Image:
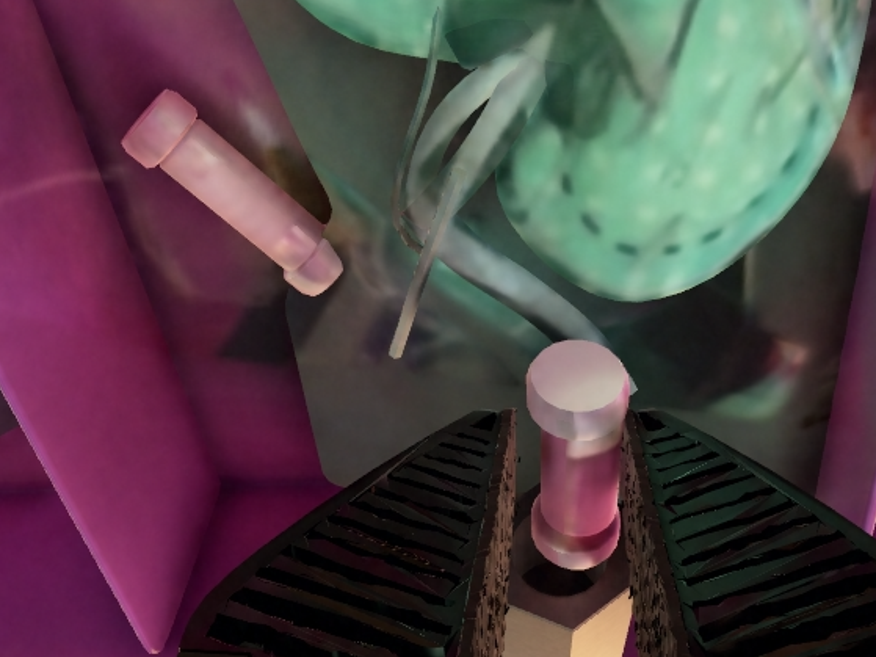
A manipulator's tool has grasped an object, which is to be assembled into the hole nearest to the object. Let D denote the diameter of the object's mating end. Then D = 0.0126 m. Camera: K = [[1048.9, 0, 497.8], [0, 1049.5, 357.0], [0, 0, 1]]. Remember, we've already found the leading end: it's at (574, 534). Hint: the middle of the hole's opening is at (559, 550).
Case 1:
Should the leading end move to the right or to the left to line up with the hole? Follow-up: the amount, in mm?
2 mm left
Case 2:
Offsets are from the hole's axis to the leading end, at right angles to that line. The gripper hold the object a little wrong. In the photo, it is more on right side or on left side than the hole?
Right side
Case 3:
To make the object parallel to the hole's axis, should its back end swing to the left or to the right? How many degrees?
0 degrees
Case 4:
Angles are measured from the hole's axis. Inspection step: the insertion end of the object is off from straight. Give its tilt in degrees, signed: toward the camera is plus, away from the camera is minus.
6°
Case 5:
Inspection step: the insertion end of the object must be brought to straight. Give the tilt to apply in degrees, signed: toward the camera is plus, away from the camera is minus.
-6°
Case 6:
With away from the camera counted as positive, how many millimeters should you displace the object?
-2 mm
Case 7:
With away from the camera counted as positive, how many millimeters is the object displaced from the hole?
2 mm
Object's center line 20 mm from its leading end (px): (583, 453)
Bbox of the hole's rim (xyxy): [511, 506, 607, 596]
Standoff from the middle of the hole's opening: 1 mm
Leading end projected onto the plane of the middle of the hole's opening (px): (574, 538)
